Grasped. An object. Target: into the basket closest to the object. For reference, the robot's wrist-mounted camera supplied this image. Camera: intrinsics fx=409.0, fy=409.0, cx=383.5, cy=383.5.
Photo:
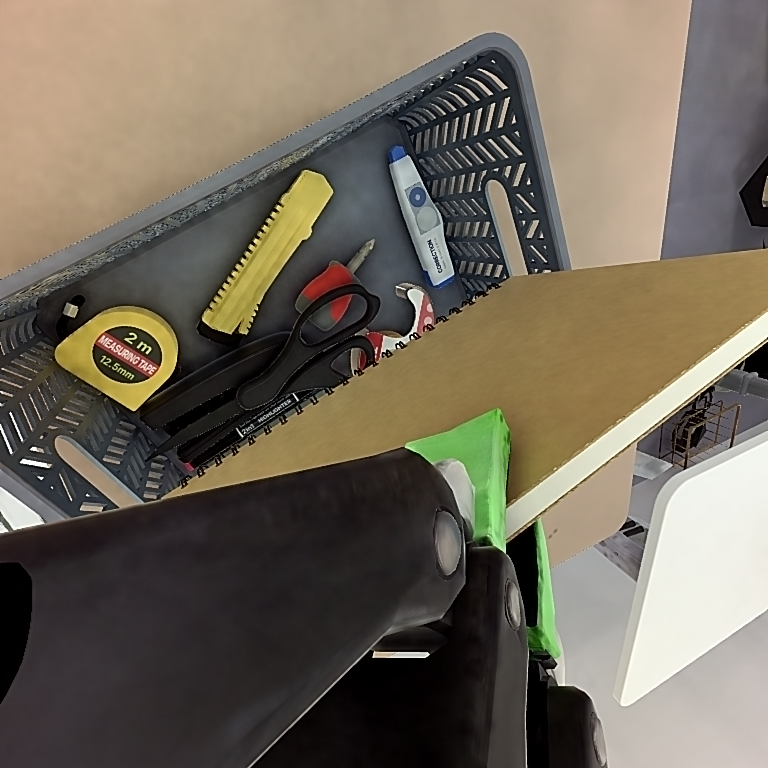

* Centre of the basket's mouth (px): [353, 377]
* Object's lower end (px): [351, 381]
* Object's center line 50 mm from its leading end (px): [380, 402]
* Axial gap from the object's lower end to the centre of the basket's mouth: 2.8 mm
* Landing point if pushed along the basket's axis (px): [350, 379]
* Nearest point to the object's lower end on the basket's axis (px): [354, 379]
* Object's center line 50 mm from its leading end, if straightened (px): [390, 420]
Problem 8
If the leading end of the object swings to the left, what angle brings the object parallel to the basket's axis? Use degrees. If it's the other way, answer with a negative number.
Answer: 4
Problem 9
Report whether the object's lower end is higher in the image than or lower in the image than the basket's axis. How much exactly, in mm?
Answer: Lower, 0.5 mm
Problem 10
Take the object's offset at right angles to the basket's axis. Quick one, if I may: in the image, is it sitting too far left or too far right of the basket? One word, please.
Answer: left
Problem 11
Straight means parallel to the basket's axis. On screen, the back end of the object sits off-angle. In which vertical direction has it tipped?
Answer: Up
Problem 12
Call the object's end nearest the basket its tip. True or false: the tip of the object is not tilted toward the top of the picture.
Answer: True
